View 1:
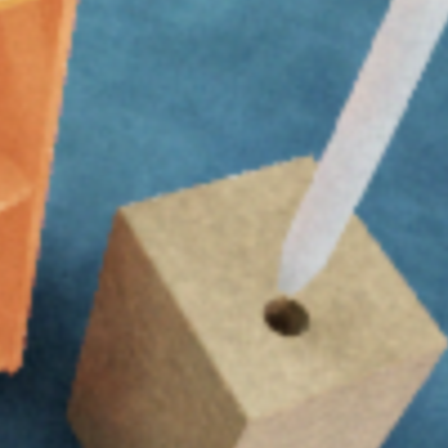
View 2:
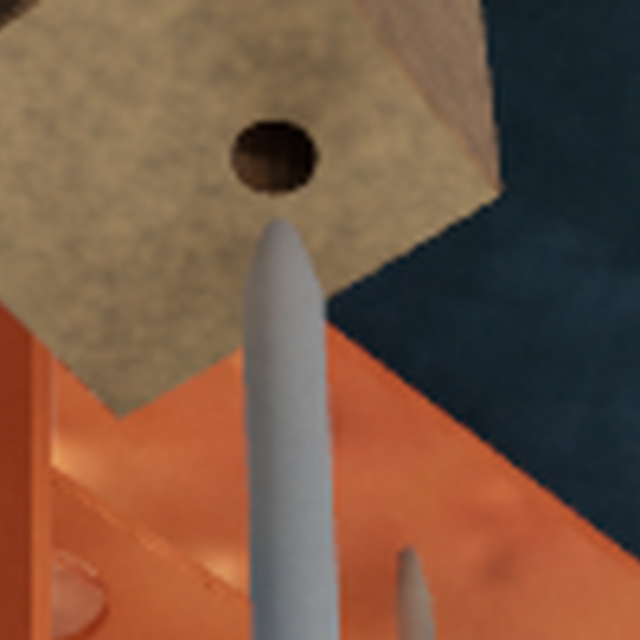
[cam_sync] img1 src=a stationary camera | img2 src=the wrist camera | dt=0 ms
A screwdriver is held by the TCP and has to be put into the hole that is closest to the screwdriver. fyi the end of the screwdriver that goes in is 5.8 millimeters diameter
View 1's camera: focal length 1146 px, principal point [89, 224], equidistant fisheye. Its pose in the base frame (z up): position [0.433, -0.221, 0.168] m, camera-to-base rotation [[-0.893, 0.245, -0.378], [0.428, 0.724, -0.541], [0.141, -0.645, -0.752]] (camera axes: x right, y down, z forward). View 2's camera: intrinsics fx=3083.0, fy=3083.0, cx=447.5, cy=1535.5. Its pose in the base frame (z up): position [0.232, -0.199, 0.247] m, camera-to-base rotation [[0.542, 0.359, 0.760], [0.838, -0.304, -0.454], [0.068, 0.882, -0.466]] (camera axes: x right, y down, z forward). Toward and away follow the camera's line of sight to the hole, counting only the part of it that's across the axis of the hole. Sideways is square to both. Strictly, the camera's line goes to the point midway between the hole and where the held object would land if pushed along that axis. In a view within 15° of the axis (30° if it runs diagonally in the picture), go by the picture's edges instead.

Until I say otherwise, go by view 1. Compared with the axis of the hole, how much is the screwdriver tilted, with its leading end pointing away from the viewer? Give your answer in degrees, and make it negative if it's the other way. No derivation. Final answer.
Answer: -1
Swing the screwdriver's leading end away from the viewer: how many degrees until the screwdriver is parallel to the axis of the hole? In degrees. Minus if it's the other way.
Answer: 1
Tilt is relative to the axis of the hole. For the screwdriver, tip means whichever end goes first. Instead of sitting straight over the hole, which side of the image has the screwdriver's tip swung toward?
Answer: Left
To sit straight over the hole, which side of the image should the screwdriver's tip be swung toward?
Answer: Right
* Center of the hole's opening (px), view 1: [286, 317]
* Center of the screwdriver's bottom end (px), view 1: [288, 286]
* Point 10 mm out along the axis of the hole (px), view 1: [308, 269]
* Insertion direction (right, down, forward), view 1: [-0.14, 0.64, 0.75]
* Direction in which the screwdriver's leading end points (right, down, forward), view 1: [-0.17, 0.65, 0.74]
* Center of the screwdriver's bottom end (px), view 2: [279, 234]
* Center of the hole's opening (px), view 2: [274, 157]
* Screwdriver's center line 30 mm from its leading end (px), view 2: [291, 529]
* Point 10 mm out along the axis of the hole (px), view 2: [280, 253]
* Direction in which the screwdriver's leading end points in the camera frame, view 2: [-0.05, -0.87, 0.49]
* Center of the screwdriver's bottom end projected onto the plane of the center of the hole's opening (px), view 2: [276, 176]
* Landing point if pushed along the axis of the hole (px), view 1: [275, 315]
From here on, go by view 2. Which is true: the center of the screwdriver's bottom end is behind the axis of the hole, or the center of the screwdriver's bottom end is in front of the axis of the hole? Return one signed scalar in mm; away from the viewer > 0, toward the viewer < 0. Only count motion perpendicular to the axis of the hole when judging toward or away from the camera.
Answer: 1.5
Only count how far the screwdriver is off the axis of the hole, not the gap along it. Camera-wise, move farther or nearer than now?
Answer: Nearer
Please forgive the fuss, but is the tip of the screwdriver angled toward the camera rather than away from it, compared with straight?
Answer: No
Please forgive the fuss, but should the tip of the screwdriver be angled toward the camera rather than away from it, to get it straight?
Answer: Yes
